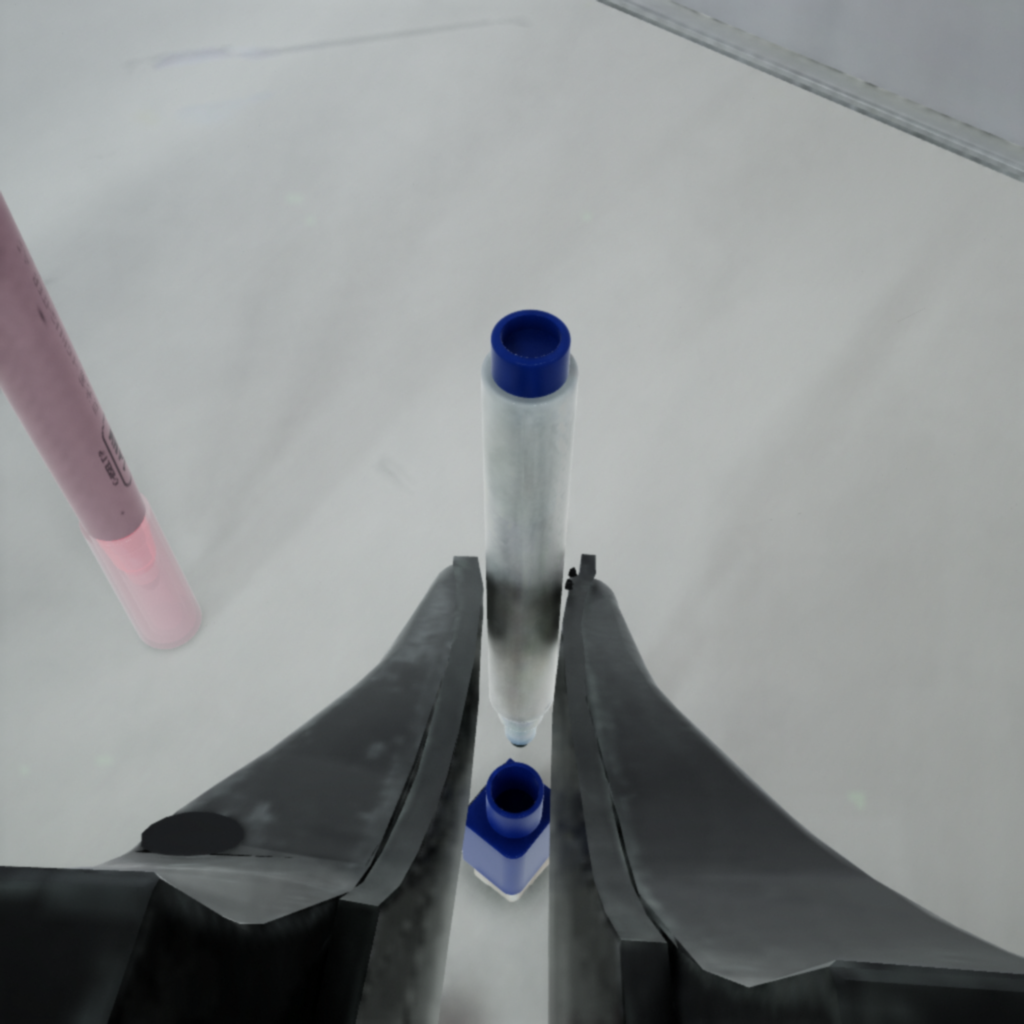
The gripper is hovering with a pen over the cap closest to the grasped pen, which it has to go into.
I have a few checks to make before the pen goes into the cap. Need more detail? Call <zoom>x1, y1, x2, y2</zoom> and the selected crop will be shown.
<zoom>420, 600, 660, 840</zoom>
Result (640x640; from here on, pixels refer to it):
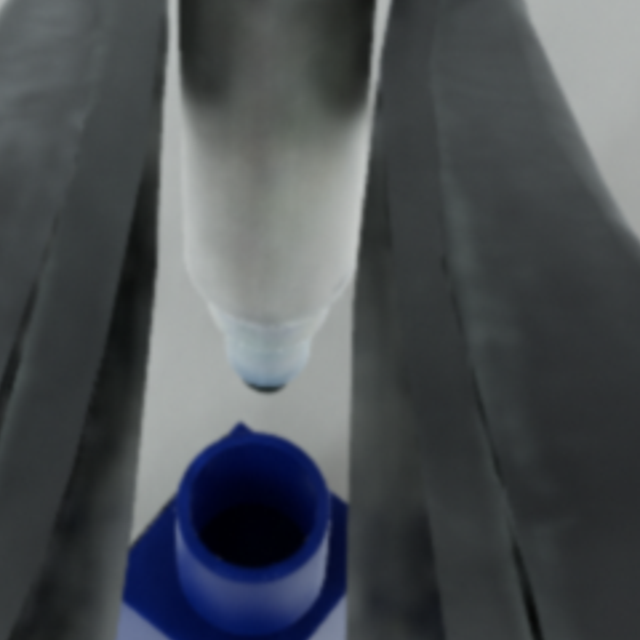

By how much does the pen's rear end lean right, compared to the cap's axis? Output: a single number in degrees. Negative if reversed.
-0.3

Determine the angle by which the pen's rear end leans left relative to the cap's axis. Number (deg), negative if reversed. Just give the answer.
0.3

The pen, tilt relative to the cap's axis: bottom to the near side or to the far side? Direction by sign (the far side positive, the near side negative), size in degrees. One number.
-3.8

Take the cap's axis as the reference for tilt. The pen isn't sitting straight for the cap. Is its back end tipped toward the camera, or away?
Away

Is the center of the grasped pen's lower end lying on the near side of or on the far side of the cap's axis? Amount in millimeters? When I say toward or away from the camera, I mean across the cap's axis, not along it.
far side, 6.0 mm

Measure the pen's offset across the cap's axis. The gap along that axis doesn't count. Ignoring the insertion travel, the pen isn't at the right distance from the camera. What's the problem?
It's too far from the camera.

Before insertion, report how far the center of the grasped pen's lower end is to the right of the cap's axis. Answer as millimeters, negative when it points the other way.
0.5

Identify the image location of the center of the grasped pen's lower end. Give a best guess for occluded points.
[266, 376]

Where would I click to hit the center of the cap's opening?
[253, 504]

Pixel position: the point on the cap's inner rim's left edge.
[189, 502]

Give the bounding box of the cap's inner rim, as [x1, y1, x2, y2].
[189, 443, 317, 566]

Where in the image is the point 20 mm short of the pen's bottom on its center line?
[271, 209]

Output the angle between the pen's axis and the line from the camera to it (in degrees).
25.5°

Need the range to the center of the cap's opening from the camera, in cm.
18.3 cm

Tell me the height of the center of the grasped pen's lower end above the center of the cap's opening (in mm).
4.6 mm

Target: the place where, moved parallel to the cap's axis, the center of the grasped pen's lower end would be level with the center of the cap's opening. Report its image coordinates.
[265, 405]

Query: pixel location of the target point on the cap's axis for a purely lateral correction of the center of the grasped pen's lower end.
[254, 477]
